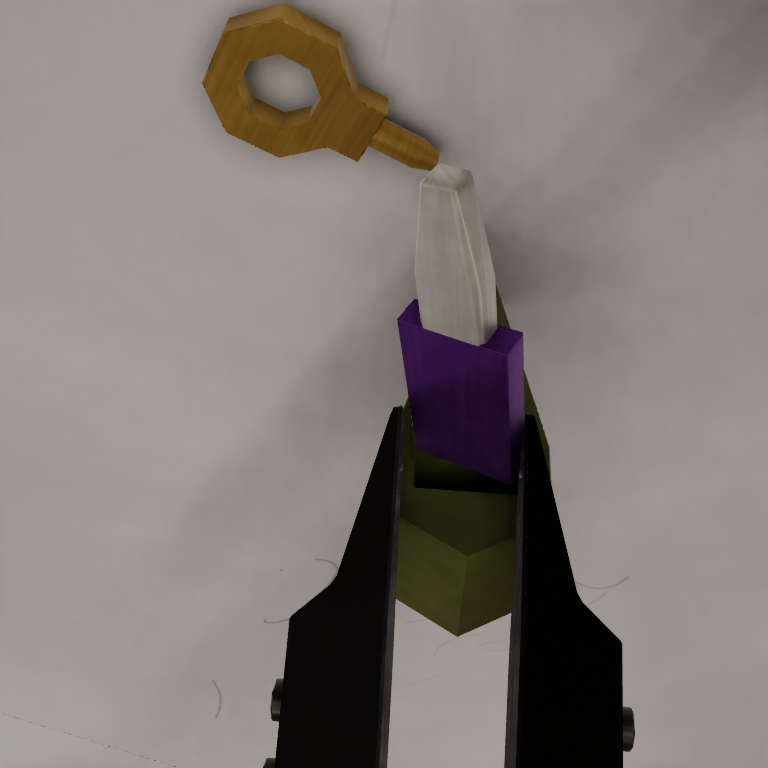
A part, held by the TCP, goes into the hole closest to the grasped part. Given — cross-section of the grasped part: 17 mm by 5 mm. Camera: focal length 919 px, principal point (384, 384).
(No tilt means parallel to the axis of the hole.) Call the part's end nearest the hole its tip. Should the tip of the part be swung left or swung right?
It should be swung left.
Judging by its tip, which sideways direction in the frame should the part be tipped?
Left
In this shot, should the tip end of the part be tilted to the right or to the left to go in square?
It should be tilted to the left.
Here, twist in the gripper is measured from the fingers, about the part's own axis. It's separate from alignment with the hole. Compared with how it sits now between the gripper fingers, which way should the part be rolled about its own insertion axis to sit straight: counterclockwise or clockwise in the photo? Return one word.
counterclockwise
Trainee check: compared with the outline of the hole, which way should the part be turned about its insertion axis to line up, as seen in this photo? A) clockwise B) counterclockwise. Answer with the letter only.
B
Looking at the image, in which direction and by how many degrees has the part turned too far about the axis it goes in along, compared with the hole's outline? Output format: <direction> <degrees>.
clockwise 27
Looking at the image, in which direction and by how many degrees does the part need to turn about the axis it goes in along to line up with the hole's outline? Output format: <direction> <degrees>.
counterclockwise 27
